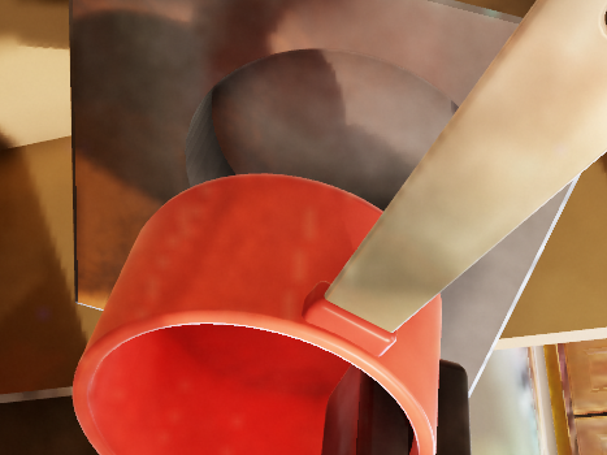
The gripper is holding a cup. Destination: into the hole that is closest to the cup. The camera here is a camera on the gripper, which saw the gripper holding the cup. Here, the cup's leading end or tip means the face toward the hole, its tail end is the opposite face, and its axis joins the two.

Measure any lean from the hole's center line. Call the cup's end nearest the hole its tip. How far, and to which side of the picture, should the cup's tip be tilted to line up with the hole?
3° to the right
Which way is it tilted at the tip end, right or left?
left
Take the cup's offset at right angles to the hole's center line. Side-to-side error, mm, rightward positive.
-2.9 mm
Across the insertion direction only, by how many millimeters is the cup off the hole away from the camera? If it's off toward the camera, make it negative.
+4.6 mm
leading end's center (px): (286, 284)
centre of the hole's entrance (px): (335, 186)
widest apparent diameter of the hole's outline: 317 px
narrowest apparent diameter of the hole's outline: 239 px
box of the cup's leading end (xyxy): [144, 168, 435, 379]
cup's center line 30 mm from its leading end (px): (250, 433)
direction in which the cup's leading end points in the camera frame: [0.17, -0.66, 0.73]
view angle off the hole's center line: 41°
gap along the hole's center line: 0.0226 m
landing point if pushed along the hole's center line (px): (314, 198)
